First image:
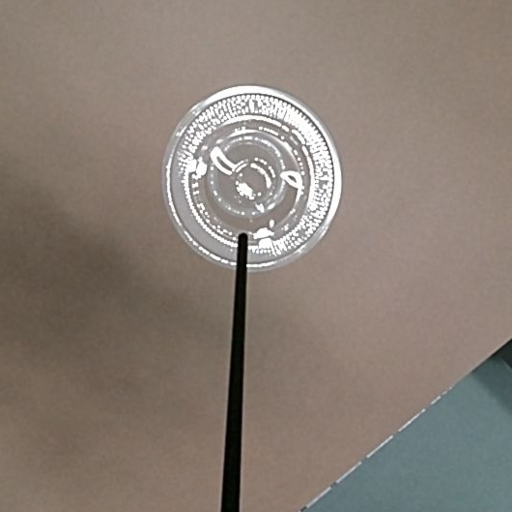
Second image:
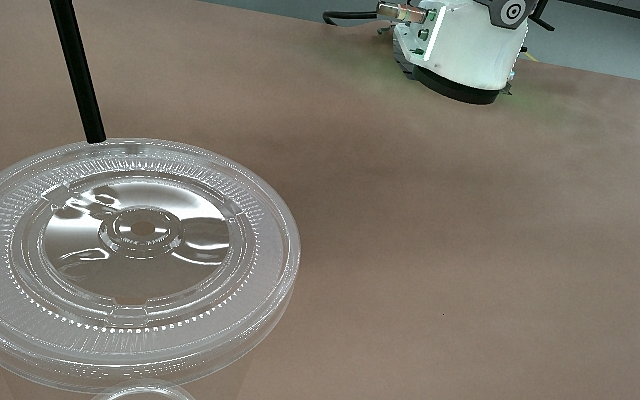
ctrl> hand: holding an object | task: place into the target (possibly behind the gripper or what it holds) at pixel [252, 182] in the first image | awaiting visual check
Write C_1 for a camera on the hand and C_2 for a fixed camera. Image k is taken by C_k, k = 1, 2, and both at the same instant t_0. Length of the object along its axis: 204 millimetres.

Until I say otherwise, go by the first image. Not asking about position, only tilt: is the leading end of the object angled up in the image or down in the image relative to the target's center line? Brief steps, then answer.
Leading end at (243, 237)
50 mm back along its center line: (240, 290)
If it were straight, that would be at (243, 252)
The difference has a component of 39.5 px down in the image
At about 2.13 px/mm, that's 39.5 / 2.13 = 18.5 mm
Its rear end leans asin(18.5 / 50) = 22° that way, so its leading end points up in the image
So: Up

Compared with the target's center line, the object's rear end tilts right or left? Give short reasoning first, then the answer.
Leading end at (243, 237)
50 mm back along its center line: (240, 290)
If it were straight, that would be at (243, 252)
The difference has a component of 3.2 px left
At about 2.16 px/mm, that's 3.2 / 2.16 = 1.5 mm
Its rear end leans asin(1.5 / 50) = 2° that way, so its leading end points right
So: Left

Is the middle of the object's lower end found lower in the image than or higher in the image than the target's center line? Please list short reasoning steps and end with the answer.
Leading end at (243, 237), target at (252, 182)
Gap along the axis ≈ 13.3 mm
Pushed straight in, it lands at (242, 234)
Its miss has a component of 51.3 px down in the image
Scale that way ≈ 1.82 px/mm
Offset = 51.3 / 1.82 = 28.2 mm
So: Lower
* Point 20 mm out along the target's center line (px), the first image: (252, 184)
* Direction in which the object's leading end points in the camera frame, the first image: [0.02, -0.63, 0.78]
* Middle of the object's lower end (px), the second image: (97, 141)
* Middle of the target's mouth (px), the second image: (143, 223)
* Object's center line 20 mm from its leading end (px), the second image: (80, 77)
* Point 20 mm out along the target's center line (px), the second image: (144, 171)
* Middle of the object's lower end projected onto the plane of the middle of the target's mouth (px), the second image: (98, 174)
